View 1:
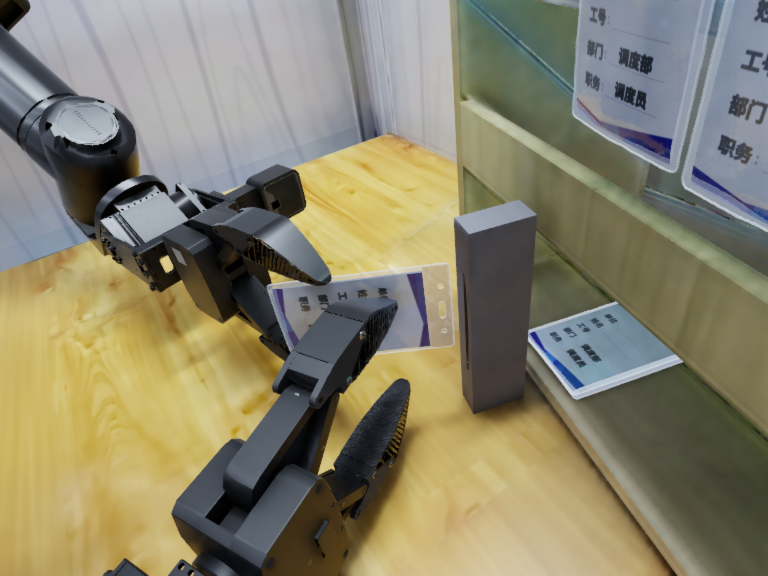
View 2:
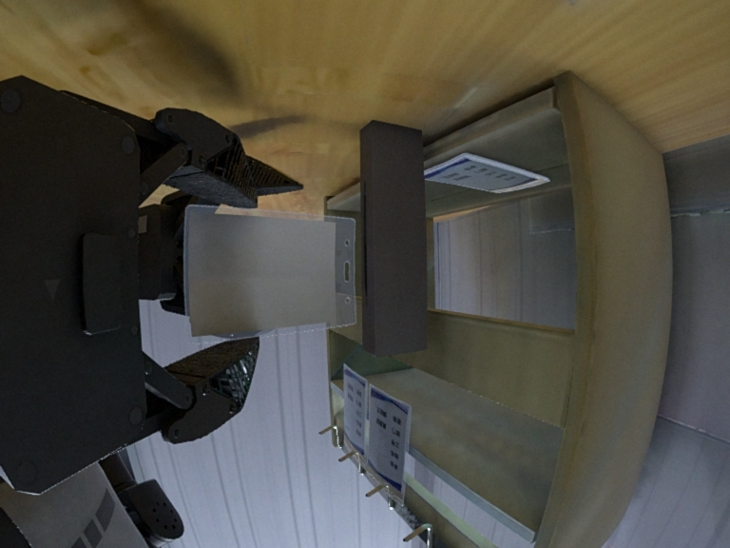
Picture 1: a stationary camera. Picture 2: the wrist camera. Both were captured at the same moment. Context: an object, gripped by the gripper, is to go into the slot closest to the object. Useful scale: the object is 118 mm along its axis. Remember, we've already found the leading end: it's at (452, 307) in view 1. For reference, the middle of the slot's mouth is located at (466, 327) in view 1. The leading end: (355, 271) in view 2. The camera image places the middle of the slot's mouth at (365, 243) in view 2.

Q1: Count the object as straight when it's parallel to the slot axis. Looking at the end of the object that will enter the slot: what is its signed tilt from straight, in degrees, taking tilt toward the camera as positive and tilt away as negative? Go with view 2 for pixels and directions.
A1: -16°
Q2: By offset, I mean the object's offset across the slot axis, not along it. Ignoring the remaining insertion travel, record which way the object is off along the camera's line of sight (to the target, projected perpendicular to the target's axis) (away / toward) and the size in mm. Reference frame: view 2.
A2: Toward, 2.4 mm
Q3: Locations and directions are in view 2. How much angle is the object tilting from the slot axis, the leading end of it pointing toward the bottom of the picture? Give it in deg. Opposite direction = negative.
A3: +1
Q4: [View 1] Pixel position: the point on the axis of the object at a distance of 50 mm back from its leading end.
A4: (378, 316)
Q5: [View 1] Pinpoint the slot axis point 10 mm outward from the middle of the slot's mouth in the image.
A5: (453, 331)
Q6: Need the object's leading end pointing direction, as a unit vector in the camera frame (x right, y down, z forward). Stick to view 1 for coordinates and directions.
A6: [0.99, -0.12, -0.07]
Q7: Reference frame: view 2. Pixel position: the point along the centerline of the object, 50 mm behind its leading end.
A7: (293, 272)
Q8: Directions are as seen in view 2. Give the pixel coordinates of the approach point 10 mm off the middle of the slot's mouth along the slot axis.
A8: (352, 243)
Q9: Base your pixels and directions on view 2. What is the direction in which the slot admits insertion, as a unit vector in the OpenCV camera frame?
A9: [0.90, -0.02, 0.43]
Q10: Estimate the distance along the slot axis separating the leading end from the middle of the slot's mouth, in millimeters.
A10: 8.8 mm
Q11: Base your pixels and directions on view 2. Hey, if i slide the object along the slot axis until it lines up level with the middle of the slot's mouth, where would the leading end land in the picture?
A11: (366, 271)
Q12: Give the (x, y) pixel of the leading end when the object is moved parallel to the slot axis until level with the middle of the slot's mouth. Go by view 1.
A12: (464, 304)
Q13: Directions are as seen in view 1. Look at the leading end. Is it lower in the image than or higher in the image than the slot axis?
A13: Higher
